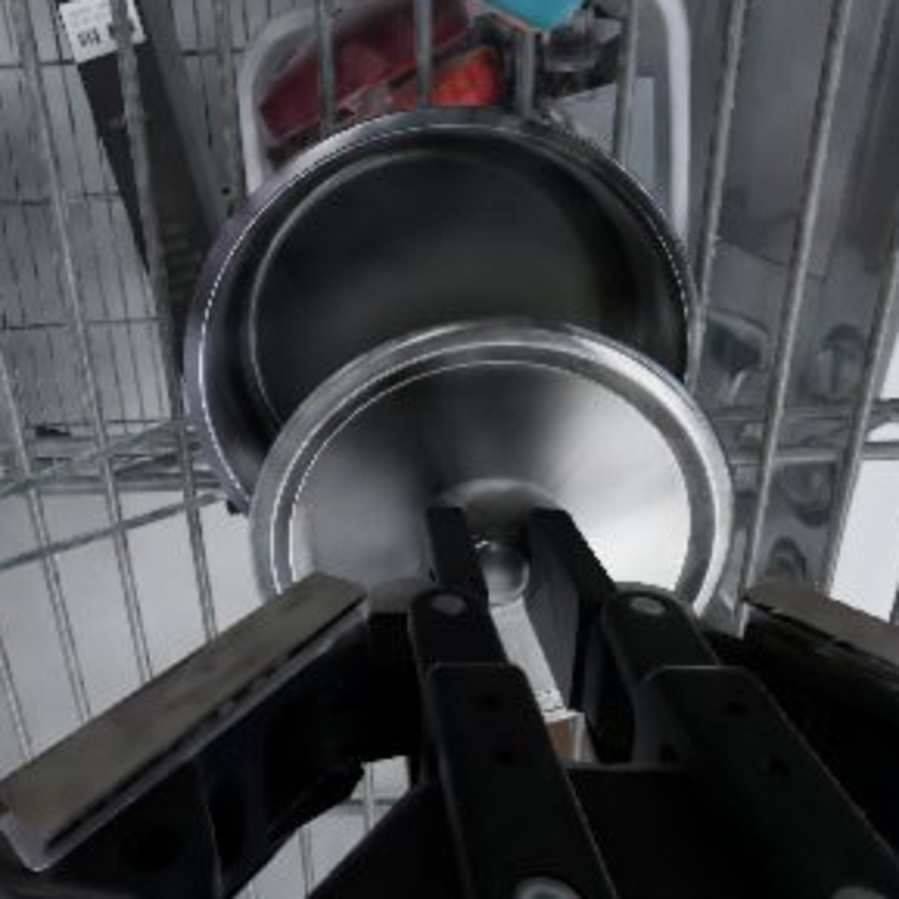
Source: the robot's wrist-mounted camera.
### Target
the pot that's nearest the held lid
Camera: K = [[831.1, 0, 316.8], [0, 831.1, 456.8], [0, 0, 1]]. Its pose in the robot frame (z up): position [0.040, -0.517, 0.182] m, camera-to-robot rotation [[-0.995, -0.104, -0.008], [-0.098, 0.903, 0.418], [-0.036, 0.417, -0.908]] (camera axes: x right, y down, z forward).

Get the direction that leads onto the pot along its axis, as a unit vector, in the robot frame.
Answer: [0.00, 0.00, -1.00]
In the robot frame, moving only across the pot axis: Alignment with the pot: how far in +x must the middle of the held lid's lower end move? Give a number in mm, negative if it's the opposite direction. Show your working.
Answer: Move right ≈ 0.5 mm, along [-0.91, -0.41, 0.00]
Move away from the camera ≈ -37.1 mm, along [-0.41, 0.91, 0.00]
x: 0.5 × -0.91 + -37.1 × -0.41 = 14.8 mm
So: 14.8
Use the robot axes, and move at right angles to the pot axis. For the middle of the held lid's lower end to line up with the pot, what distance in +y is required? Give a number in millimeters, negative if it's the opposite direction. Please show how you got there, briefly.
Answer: Move right ≈ 0.5 mm, along [-0.91, -0.41, 0.00]
Move away from the camera ≈ -37.1 mm, along [-0.41, 0.91, 0.00]
y: 0.5 × -0.41 + -37.1 × 0.91 = -34.0 mm
So: -34.0
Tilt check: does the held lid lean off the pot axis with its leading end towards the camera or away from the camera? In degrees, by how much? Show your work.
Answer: If it were straight, the held lid would be seen about 32° from end-on
It's seen about 33° from end-on
Its back end leans 33 - 32 = 1° away from the camera, so its leading end points towards the camera
So: 1° towards
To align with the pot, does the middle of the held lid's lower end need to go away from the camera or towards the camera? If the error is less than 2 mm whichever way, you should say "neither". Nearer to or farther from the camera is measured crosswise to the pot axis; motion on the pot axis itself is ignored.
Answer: Towards
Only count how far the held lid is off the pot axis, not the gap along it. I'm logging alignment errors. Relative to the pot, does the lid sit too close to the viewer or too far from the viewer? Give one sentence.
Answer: It sits too far from the viewer.
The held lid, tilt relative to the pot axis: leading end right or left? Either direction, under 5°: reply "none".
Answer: none
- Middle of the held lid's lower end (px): (486, 547)
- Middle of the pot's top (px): (440, 382)
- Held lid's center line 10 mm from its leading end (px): (493, 573)
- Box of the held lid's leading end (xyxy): [249, 316, 734, 728]
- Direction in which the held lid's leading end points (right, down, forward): [0.05, -0.43, 0.90]
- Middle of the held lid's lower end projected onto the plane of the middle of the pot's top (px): (484, 542)
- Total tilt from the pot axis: 1°
